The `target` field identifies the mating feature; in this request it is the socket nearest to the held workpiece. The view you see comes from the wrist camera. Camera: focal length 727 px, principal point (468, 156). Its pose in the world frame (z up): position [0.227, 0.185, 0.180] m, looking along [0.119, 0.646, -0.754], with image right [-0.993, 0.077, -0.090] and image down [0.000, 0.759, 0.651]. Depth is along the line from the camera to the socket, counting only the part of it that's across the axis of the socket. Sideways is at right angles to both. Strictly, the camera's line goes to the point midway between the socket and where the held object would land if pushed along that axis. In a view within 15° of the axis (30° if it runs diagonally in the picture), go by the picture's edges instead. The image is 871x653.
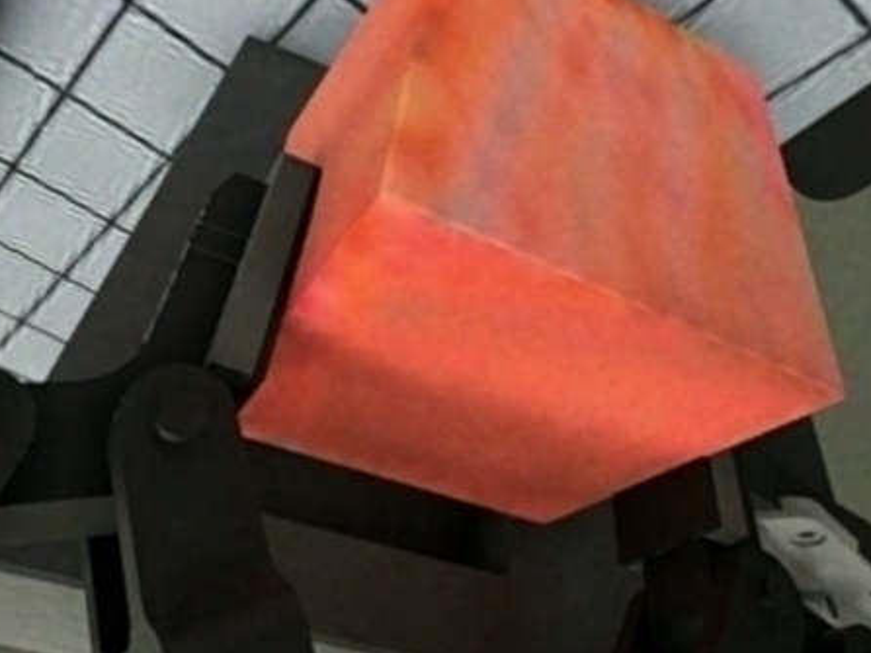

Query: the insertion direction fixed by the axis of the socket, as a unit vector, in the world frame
[0.47, 0.88, 0.00]
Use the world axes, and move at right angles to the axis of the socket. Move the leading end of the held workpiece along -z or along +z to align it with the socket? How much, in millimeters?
+z, 5 mm
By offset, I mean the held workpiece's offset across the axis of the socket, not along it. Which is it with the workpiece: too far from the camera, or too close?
Too far from the camera, 7 mm.
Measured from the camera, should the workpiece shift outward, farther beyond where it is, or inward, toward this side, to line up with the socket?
Inward
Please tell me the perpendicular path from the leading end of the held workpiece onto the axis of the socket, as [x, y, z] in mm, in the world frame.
[4.8, -2.6, 5.4]
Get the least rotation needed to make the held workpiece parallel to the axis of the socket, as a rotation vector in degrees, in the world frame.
[3, -2, 7]
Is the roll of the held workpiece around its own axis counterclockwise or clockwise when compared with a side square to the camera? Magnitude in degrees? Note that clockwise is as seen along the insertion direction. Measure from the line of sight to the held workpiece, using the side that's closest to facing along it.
Counterclockwise, 31°
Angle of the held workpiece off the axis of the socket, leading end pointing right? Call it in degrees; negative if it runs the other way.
-8
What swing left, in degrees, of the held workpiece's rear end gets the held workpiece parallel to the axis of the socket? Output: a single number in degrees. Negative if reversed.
+8
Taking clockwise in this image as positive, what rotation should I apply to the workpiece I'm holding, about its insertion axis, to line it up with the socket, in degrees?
+2°
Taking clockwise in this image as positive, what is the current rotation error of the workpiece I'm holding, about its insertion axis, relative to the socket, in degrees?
-2°
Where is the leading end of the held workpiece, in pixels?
(407, 313)
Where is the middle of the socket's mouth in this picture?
(362, 352)
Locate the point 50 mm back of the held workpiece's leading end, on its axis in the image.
(541, 182)
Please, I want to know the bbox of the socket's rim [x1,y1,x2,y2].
[106, 175, 524, 579]
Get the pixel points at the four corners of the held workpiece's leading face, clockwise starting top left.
(290, 131), (547, 245), (548, 528), (185, 422)
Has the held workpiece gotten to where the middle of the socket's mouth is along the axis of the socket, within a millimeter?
No
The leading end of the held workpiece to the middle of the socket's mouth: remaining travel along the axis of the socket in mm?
11 mm
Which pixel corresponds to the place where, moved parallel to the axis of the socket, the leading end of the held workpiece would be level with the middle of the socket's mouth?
(391, 339)
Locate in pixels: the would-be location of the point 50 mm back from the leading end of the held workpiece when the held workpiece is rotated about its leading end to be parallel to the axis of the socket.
(511, 155)
